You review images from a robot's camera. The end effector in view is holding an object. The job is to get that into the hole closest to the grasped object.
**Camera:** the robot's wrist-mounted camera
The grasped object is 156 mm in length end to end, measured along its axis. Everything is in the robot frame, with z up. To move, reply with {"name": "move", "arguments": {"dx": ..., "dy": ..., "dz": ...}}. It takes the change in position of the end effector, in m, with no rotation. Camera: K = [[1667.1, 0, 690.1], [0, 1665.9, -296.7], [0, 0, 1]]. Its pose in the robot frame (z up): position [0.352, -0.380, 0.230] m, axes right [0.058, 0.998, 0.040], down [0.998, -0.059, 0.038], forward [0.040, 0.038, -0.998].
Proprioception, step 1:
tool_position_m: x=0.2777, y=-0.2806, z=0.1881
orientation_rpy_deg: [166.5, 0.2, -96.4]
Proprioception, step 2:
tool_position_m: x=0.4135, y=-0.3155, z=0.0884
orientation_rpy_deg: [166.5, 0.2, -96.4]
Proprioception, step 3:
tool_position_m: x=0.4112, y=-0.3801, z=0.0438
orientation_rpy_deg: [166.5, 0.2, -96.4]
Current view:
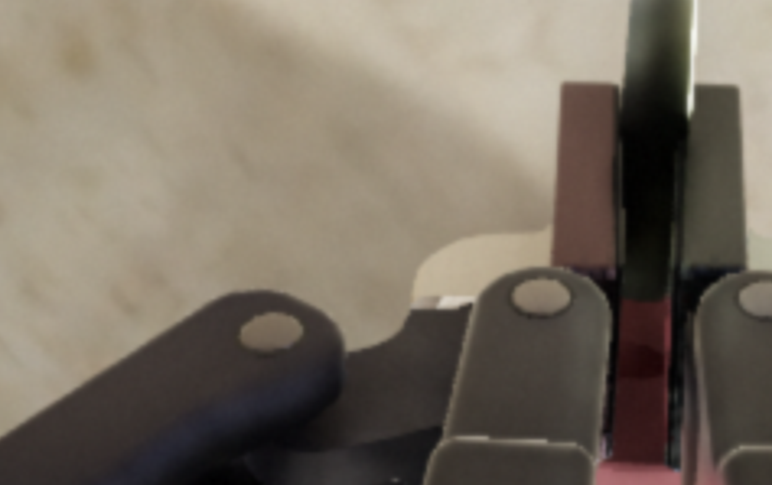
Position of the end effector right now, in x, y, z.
x=0.4112, y=-0.3801, z=0.0438
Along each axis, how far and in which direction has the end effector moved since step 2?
x=-0.0023, y=-0.0646, z=-0.0446
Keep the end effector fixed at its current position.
{"name": "move", "arguments": {"dx": 0.0000, "dy": 0.0000, "dz": 0.0000}}
